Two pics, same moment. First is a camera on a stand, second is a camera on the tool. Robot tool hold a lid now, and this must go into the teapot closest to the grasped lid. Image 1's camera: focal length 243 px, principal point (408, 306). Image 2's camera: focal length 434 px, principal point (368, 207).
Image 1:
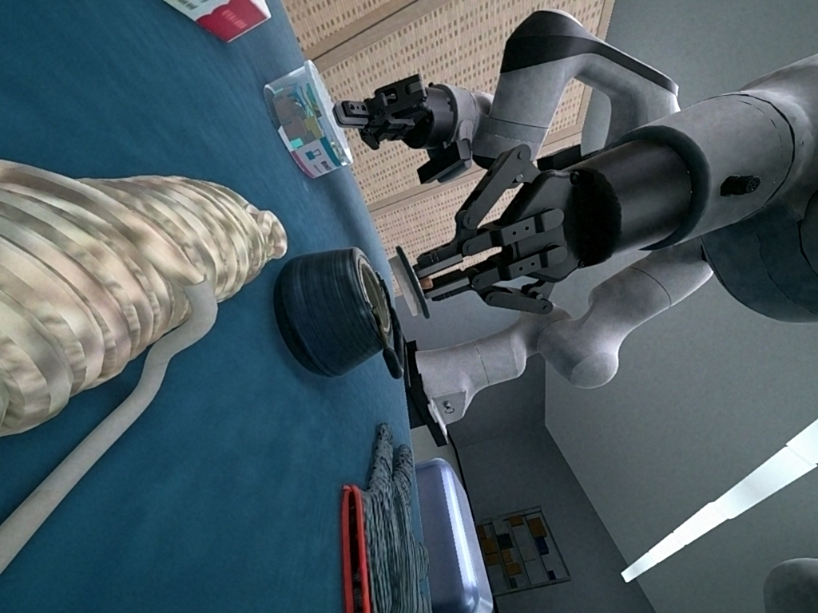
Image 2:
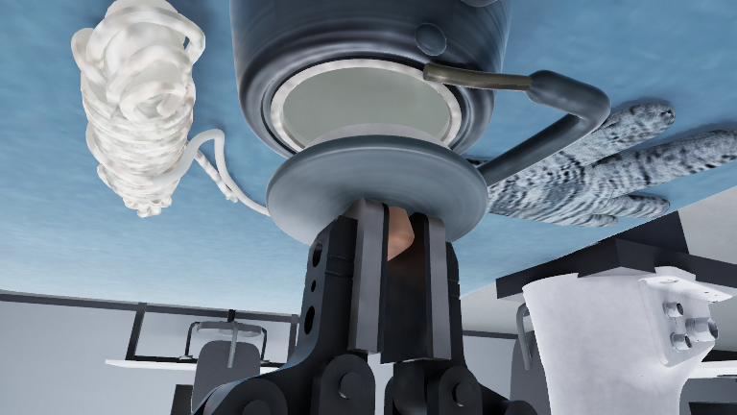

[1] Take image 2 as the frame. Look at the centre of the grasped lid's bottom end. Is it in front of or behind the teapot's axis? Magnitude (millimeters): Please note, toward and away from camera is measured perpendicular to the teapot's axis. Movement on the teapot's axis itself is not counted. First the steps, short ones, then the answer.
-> Image 2: leading end at (376, 176), teapot at (365, 126)
Image 1: leading end at (400, 288), teapot at (376, 295)
Let g be the gap along the axis, d the offset away from image 2's camera, and s the offset to the right in image 2
s ≈ 3.8 mm
In image 2 it looks 14.6 mm out along the axis: 0.83 g + 0.55 d - 0.01 s = 14.6
In image 1 it looks 19.5 mm out along the axis: 0.98 g - 0.14 d + 0.15 s = 19.5
Solving: g = 19.0 mm, d = -2.1 mm
Answer: In front, 2.1 mm

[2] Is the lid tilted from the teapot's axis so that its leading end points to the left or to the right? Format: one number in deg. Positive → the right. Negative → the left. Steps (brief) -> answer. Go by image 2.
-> Leading end at (376, 176)
10 mm back along its center line: (376, 206)
If it were straight, that would be at (375, 208)
The difference has a component of 0.7 px to the right
At about 3.51 px/mm, that's 0.7 / 3.51 = 0.2 mm
Its back end leans asin(0.2 / 10) = 1° that way, so its leading end points to the left
Answer: -1

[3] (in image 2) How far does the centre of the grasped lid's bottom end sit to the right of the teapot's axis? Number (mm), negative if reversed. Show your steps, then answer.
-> Leading end at (376, 176), teapot at (365, 126)
Gap along the axis ≈ 19.0 mm
Pushed straight in, it lands at (378, 122)
Its miss has a component of 12.2 px to the right
Scale that way ≈ 3.18 px/mm
Offset = 12.2 / 3.18 = 3.8 mm
Answer: 3.8

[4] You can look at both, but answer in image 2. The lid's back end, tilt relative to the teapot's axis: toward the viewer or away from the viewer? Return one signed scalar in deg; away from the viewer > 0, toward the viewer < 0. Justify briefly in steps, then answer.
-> Leading end at (376, 176)
10 mm back along its center line: (376, 206)
If it were straight, that would be at (375, 208)
The difference has a component of 1.7 px toward the viewer
At about 1.38 px/mm, that's 1.7 / 1.38 = 1.2 mm
Its back end leans asin(1.2 / 10) = 7° that way, so its leading end points away from the viewer
Answer: -7
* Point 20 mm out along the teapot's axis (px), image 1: (400, 286)
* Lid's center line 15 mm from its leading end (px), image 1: (417, 280)
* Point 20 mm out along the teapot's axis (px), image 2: (363, 182)
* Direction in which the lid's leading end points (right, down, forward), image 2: [0.01, -0.86, 0.50]
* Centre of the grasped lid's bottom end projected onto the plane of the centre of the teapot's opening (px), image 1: (377, 296)

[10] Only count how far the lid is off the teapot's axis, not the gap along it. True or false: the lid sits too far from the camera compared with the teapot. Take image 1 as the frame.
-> True

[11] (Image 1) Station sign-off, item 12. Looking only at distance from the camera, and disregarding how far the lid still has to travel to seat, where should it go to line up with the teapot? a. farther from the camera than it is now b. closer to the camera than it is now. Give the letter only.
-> b
